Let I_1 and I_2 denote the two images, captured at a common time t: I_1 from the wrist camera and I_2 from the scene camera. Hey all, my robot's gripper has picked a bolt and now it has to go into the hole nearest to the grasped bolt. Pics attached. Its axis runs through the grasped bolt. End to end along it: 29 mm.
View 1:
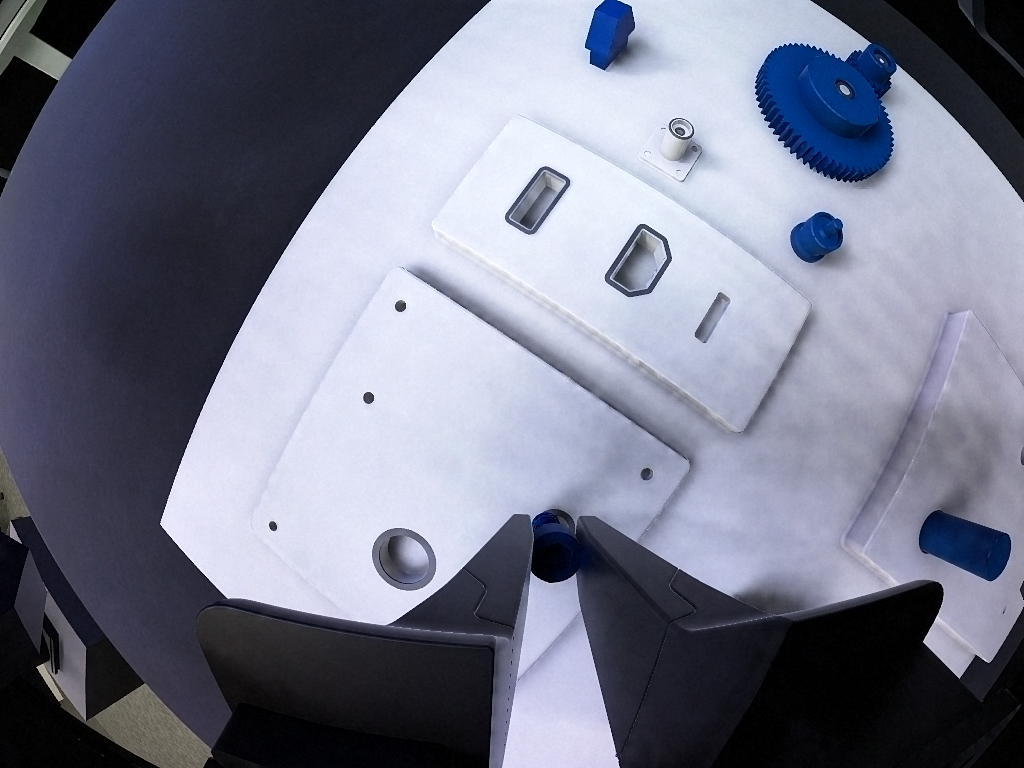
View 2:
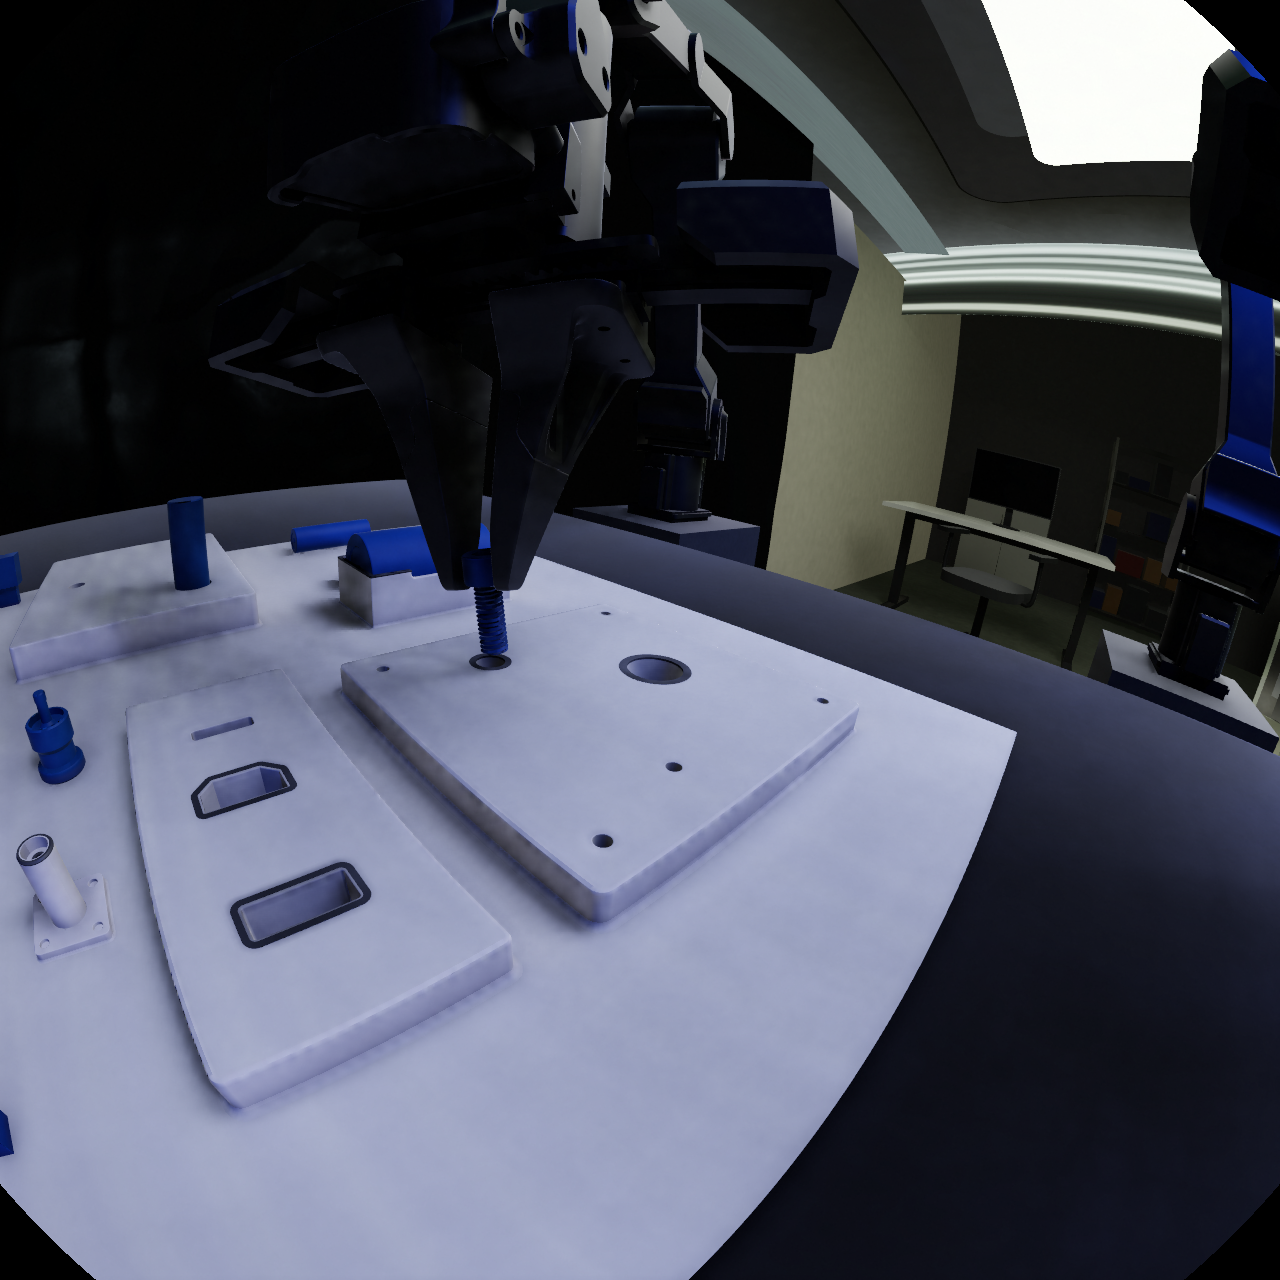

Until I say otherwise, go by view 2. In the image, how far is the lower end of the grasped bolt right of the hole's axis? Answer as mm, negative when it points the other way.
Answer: +1

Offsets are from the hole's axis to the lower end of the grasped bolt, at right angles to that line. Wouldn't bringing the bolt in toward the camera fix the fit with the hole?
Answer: No

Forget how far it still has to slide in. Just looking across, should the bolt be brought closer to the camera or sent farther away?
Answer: farther away

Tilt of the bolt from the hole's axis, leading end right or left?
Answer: Right

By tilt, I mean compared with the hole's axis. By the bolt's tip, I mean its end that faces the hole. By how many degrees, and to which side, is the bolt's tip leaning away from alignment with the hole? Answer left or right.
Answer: 7 degrees, right
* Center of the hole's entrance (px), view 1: (554,529)
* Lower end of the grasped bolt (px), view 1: (545,525)
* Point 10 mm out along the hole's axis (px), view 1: (553,540)
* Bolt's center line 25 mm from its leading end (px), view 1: (553,553)
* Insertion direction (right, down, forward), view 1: [0.11, 0.01, 0.99]
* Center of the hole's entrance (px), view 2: (490,661)
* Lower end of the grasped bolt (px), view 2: (494,650)
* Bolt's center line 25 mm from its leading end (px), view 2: (485,565)
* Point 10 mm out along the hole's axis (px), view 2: (490,629)
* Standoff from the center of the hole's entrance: 5 mm
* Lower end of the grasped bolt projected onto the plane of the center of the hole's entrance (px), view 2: (494,666)
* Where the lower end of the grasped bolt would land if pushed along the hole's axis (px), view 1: (545,520)

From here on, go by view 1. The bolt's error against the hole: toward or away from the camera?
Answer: Toward

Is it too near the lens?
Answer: Yes
